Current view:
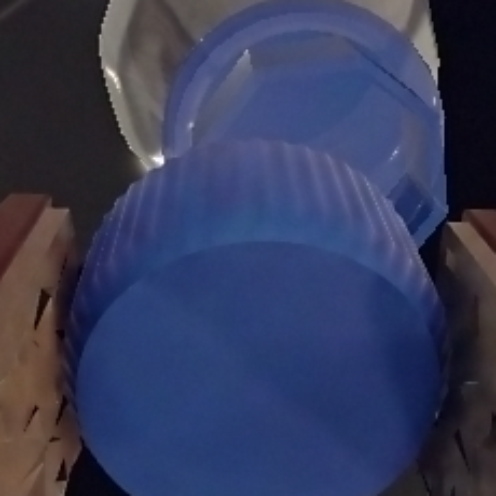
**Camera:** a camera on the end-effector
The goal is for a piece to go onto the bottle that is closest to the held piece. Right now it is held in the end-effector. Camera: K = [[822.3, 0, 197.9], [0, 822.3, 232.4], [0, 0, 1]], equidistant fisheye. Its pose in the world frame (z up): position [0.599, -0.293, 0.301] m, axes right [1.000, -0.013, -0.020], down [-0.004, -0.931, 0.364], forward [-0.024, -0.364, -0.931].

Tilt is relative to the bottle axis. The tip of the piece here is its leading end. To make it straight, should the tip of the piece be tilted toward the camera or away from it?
The tip should be tilted 3.7° away from the camera.
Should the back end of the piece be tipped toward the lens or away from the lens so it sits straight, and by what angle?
Toward the lens, 3.7°
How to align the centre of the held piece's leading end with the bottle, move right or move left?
Right
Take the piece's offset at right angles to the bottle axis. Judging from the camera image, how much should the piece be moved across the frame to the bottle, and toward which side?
9 mm toward the right
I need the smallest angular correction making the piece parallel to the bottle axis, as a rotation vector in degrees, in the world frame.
[-4, 0, 0]
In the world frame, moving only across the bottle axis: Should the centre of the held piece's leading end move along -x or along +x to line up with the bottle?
+x
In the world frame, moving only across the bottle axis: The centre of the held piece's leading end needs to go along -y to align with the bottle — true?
No
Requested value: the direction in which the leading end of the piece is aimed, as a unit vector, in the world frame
[0.00, 0.07, -1.00]
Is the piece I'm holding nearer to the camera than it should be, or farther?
It's farther than it should be.
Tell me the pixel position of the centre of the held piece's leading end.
(251, 298)
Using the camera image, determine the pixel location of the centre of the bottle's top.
(323, 184)
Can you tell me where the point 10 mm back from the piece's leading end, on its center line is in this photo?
(256, 361)
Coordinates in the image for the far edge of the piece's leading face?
(283, 427)
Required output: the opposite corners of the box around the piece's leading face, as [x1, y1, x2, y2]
[83, 138, 417, 430]
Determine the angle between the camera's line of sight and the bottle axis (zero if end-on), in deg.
19.4
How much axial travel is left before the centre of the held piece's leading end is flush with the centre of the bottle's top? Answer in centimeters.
0.6 cm
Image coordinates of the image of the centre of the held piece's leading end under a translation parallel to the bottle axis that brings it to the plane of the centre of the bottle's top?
(249, 273)
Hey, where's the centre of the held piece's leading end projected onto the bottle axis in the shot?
(331, 204)
